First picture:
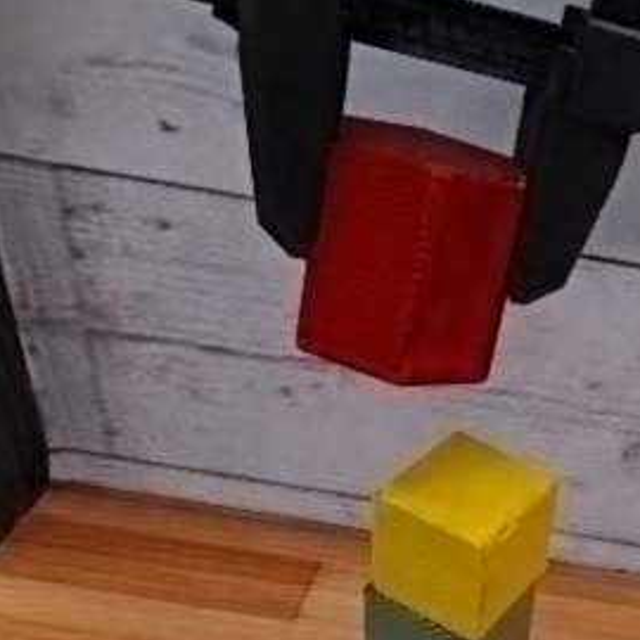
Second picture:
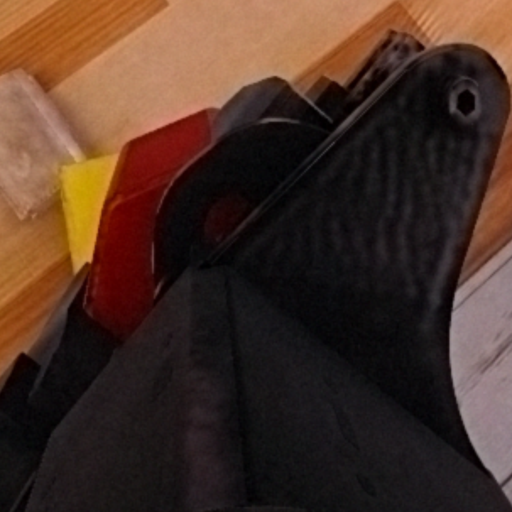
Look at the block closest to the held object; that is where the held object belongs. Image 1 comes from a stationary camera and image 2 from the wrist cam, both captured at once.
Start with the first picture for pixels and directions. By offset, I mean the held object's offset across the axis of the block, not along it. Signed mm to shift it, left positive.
-17 mm
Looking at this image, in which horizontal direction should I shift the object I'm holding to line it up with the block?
To the right.
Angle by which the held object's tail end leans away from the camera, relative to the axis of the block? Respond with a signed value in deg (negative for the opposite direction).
+13
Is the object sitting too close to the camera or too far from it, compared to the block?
Too far
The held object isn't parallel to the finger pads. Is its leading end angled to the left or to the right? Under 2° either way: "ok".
ok
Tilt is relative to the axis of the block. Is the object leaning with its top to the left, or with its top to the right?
Top to the right
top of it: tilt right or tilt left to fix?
left
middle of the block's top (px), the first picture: [469, 482]
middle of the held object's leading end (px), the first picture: [392, 349]
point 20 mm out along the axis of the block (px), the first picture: [476, 405]
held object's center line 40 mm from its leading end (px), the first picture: [429, 149]
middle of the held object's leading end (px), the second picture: [198, 198]
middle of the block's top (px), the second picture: [120, 211]
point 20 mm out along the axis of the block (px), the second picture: [107, 217]
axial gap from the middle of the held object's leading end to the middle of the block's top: 24 mm
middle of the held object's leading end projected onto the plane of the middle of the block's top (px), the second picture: [202, 194]
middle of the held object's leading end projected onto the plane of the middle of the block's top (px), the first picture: [390, 442]
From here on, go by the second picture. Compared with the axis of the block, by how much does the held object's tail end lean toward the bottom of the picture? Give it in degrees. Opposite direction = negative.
+15
